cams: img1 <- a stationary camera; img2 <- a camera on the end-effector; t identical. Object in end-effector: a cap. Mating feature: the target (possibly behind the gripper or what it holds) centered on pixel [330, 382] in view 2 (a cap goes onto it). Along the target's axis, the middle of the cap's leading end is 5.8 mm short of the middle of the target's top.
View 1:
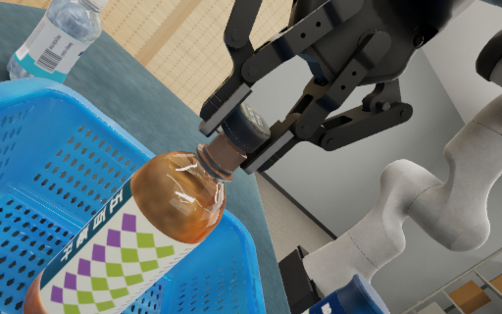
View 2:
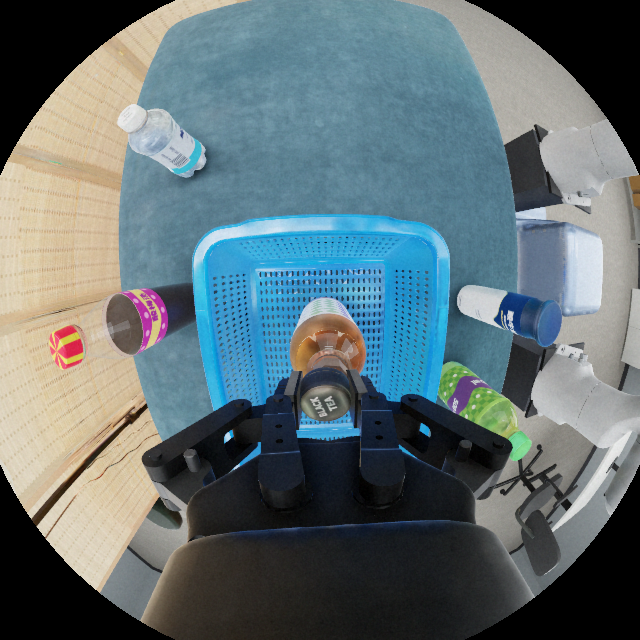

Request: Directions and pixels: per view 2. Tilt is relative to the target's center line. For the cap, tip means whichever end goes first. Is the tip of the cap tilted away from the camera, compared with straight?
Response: No
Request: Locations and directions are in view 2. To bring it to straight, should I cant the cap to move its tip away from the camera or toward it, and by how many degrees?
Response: Tip away from the camera, 10°
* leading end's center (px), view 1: (237, 134)
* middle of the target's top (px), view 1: (234, 144)
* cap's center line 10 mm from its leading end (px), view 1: (248, 124)
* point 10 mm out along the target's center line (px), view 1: (245, 133)
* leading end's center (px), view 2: (325, 387)
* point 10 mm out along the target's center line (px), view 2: (331, 389)
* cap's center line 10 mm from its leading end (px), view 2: (325, 397)
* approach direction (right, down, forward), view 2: [0.00, -0.21, 0.98]
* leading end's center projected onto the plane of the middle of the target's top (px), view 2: (324, 382)
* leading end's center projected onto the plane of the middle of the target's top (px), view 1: (230, 140)
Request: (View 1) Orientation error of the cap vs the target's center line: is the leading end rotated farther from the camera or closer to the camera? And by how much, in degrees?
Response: 10° farther
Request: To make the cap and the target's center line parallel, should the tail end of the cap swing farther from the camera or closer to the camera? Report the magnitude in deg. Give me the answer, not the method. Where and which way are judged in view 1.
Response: 10° farther
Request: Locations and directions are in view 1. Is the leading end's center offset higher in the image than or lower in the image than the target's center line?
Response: higher
